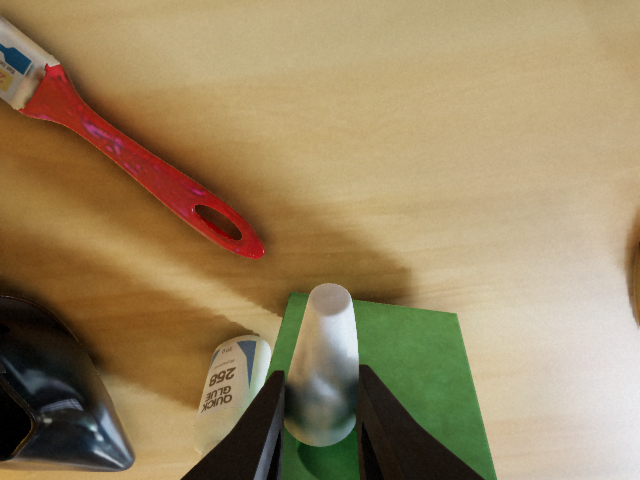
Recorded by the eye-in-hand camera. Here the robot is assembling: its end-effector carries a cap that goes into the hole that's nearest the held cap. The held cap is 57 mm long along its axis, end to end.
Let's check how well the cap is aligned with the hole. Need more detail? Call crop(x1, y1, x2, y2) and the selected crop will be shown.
crop(60, 90, 450, 480)
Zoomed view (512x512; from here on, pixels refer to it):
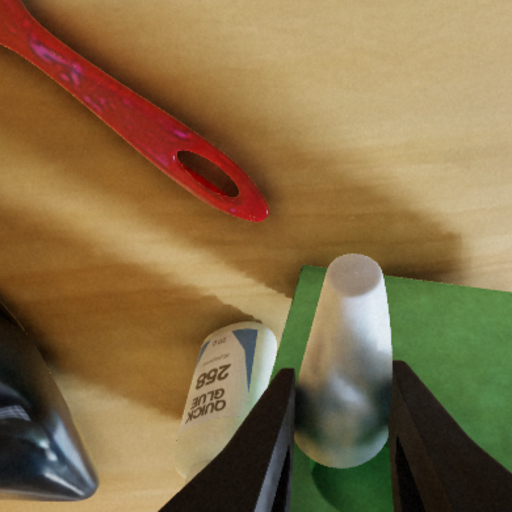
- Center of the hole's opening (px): (367, 461)
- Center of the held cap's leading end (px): (340, 418)
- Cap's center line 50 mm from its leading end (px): (352, 296)
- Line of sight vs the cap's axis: 22°
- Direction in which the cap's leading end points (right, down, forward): [-0.04, 0.71, 0.71]
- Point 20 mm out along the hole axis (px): (375, 413)
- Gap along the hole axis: 17.2 mm
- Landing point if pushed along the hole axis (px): (335, 459)
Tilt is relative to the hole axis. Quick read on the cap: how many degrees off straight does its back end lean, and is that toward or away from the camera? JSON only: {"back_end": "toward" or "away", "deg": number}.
{"back_end": "toward", "deg": 11}
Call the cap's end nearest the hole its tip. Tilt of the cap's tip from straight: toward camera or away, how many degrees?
Away, 11°
